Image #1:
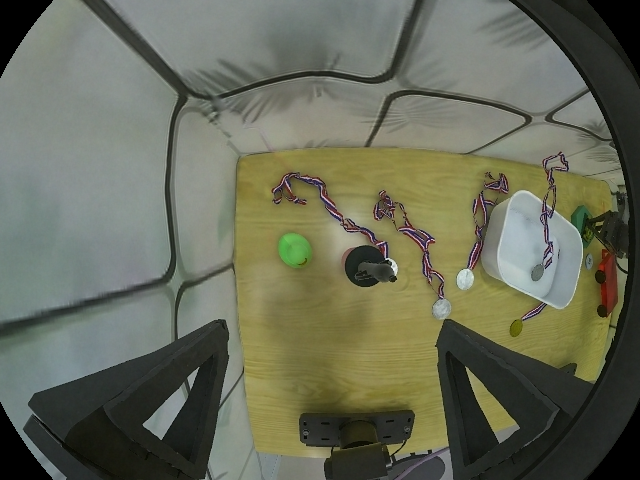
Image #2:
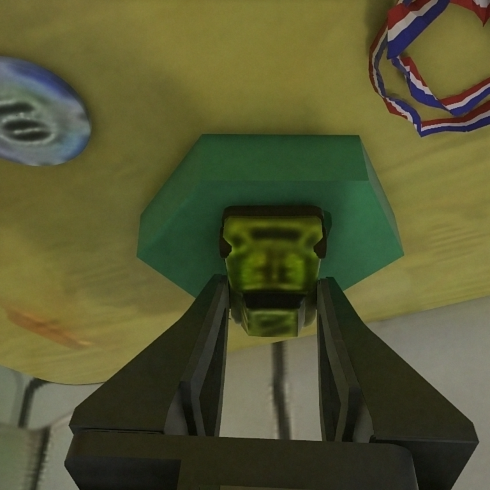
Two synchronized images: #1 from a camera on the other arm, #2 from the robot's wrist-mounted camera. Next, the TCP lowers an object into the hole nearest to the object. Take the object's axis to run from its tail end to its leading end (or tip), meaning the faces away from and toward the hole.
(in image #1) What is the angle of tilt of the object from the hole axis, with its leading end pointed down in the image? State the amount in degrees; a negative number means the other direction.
-9

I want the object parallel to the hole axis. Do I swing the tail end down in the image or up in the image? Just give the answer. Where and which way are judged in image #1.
Up

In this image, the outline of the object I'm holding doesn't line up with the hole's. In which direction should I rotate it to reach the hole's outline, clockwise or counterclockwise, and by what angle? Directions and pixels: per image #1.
Clockwise, 6°.

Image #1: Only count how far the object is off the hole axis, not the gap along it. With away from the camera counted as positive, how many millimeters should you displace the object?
2.8 mm

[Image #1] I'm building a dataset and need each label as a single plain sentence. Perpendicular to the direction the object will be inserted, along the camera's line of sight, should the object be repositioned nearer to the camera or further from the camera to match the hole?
It should be repositioned further from the camera.
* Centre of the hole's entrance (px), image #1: (585, 226)
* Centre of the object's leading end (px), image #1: (587, 228)
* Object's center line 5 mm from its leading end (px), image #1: (588, 229)
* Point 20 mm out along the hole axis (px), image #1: (592, 225)
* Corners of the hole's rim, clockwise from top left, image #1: (584, 211), (590, 219), (586, 241), (580, 233)
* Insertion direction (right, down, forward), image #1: [0.05, 0.04, 1.00]
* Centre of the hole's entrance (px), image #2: (272, 257)
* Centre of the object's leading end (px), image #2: (273, 259)
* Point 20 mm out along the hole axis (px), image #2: (276, 305)
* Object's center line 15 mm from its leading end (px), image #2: (272, 293)
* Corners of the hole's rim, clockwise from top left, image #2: (224, 210), (337, 210), (308, 292), (223, 293)
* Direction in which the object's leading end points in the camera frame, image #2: [0.05, -0.77, 0.64]
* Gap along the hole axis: 4.5 mm
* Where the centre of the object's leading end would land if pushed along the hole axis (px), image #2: (272, 248)
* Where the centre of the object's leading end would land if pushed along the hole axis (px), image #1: (585, 229)

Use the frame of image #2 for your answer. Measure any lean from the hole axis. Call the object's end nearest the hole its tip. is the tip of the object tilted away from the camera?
yes

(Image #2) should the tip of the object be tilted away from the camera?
no
